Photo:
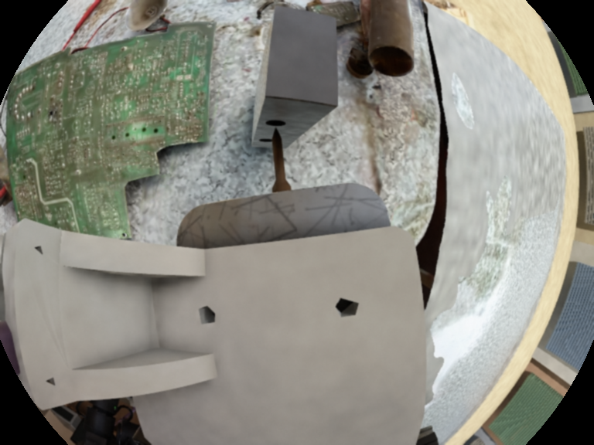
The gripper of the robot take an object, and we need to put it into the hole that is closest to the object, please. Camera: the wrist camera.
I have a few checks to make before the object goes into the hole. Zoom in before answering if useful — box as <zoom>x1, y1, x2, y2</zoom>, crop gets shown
<zoom>220, 80, 320, 180</zoom>
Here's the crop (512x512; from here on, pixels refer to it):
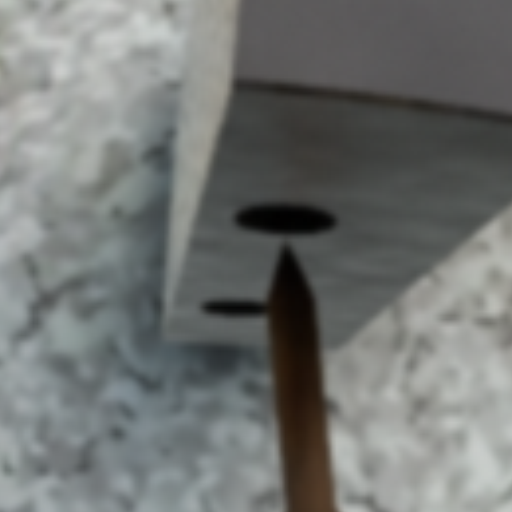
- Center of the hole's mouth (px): (285, 220)
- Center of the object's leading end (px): (284, 235)
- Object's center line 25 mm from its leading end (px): (308, 479)
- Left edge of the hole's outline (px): (232, 218)
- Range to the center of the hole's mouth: 11.6 cm
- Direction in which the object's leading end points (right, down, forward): [-0.10, -0.98, -0.14]
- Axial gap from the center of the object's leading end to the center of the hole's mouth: 1.7 mm
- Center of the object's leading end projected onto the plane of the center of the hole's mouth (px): (285, 219)
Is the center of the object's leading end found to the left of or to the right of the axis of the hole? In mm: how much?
0.0 mm
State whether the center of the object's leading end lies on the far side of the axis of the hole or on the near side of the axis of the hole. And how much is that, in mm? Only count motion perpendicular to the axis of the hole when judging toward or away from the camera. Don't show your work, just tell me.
Near side, 0.2 mm
